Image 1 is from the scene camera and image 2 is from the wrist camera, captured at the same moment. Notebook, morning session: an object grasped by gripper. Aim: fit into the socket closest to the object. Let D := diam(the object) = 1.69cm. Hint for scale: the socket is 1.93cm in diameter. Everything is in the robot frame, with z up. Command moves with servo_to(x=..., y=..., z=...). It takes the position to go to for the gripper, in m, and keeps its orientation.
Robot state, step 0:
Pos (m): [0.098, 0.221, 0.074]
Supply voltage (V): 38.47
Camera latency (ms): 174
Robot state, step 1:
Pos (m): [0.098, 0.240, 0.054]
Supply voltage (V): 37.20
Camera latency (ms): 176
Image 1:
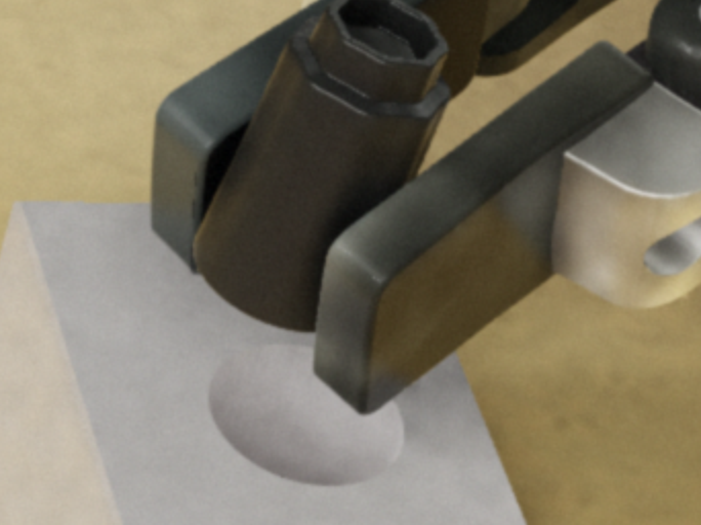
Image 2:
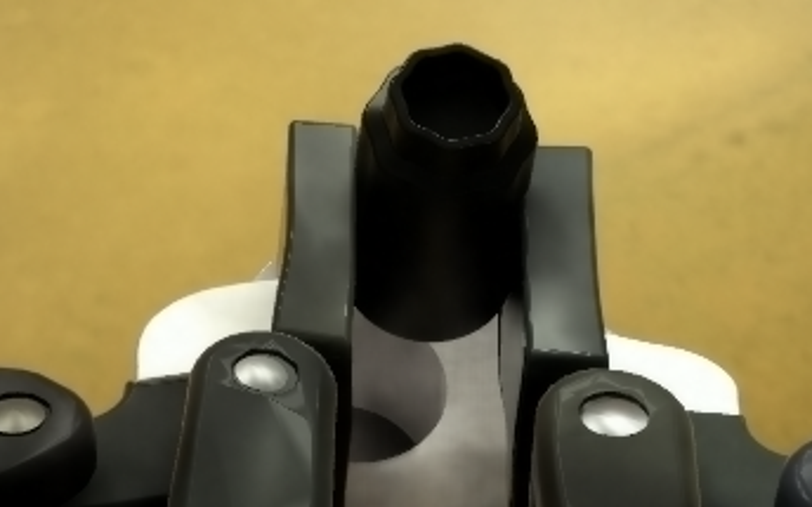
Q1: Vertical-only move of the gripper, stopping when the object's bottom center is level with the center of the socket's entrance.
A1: servo_to(x=0.098, y=0.240, z=0.039)
